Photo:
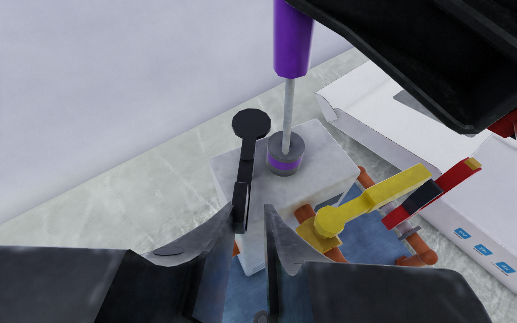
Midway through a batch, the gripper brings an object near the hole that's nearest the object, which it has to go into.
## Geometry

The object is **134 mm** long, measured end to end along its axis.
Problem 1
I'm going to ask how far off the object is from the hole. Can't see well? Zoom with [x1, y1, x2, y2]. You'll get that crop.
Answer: [220, 100, 320, 200]
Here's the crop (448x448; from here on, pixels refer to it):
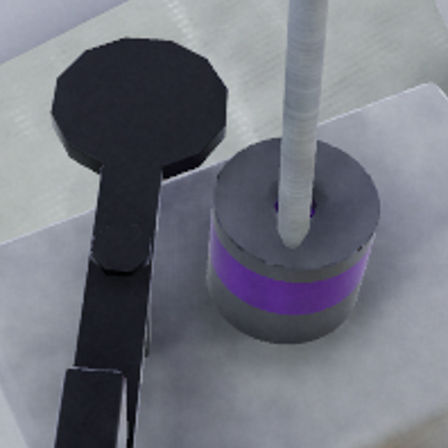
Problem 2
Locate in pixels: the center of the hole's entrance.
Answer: (296, 199)
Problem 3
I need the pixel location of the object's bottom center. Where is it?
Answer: (292, 242)
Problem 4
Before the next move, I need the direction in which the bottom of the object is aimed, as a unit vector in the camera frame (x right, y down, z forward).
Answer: [0.04, 0.58, 0.81]
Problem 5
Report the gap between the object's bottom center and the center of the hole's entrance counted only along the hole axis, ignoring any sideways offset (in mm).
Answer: 0.9 mm
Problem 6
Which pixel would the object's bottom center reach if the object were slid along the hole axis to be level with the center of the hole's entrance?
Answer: (291, 245)
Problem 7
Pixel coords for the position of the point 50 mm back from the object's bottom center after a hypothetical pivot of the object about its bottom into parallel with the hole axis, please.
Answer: (333, 10)
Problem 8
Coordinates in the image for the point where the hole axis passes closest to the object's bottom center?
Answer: (297, 196)
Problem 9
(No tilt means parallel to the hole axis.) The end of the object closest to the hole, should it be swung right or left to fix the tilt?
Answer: It should be swung left.
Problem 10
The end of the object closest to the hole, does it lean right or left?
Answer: It leans right.
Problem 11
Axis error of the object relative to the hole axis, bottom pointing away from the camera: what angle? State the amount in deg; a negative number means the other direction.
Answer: -1
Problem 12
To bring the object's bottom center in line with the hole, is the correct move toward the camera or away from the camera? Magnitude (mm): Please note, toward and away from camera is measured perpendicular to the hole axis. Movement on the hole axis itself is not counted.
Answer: away, 9.5 mm
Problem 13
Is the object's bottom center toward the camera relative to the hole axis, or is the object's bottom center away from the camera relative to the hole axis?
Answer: toward
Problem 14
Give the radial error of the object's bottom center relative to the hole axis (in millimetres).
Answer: 9.5 mm
